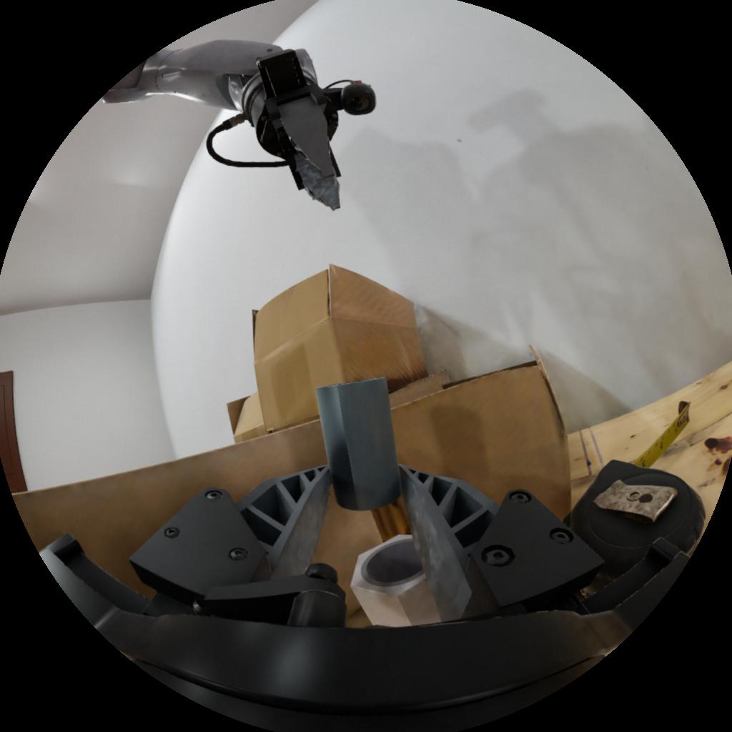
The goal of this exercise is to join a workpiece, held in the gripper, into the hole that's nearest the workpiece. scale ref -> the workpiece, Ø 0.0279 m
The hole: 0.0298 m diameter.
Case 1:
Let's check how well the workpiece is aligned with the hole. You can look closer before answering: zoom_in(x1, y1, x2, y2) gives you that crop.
zoom_in(180, 300, 540, 660)
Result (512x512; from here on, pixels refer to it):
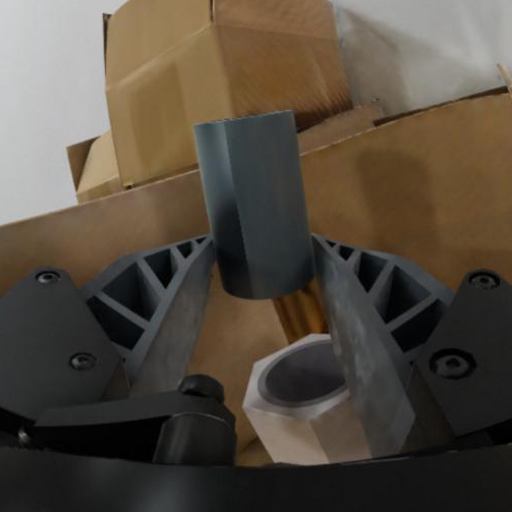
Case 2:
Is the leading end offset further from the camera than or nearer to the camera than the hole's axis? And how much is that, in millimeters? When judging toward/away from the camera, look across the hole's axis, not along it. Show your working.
Leading end at (268, 277), hole at (310, 370)
Gap along the axis ≈ 35.0 mm
Pushed straight in, it lands at (304, 365)
Its miss has a component of 7.0 px further from the camera
Scale that way ≈ 1.68 px/mm
Offset = 7.0 / 1.68 = 4.2 mm
=> further, 4.2 mm
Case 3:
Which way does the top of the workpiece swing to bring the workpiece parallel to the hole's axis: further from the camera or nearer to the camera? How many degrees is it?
further, 6 degrees
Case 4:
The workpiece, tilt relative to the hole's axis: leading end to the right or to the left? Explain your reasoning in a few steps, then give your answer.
Leading end at (268, 277)
30 mm back along its center line: (252, 181)
If it were straight, that would be at (234, 184)
The difference has a component of 18.2 px to the right
At about 3.53 px/mm, that's 18.2 / 3.53 = 5.2 mm
Its top leans asin(5.2 / 30) = 10° that way, so its leading end points to the left
=> left
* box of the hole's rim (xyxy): [265, 343, 357, 401]
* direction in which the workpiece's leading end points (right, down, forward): [0.15, 0.99, -0.04]
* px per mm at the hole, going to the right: 3.2
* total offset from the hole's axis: 4.4 mm
